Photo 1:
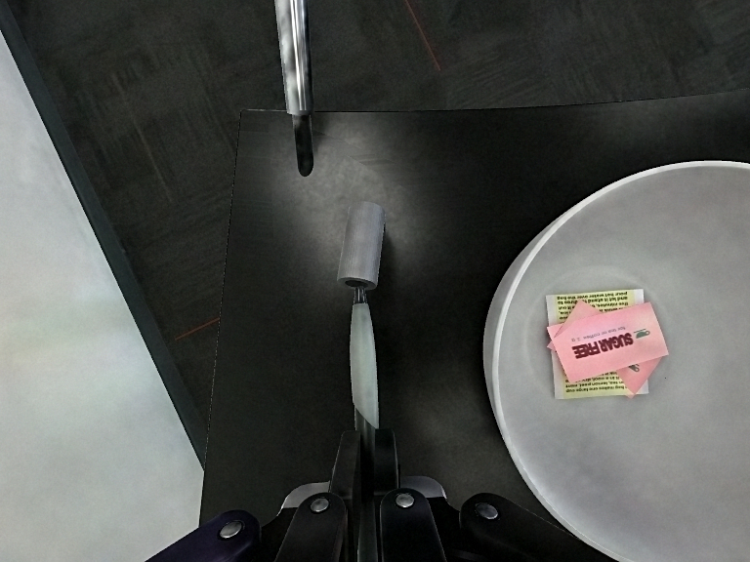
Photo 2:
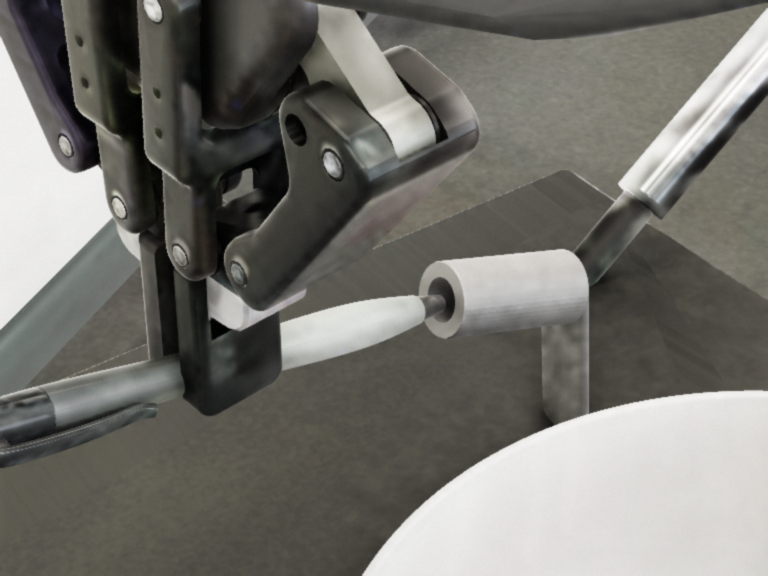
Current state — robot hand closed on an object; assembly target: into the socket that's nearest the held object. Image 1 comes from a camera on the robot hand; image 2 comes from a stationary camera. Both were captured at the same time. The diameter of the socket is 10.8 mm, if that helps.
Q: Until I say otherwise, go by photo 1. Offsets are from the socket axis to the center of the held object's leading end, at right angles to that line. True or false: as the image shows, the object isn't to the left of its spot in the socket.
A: True
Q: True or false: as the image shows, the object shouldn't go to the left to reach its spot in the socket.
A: False
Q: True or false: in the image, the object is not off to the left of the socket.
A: True
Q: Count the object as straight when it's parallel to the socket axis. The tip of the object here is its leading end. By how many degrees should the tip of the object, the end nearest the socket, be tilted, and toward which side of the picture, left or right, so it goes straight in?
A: 10° to the right
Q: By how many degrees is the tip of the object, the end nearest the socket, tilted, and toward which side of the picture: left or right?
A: 10° to the left
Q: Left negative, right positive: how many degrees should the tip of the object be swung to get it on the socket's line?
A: 10°
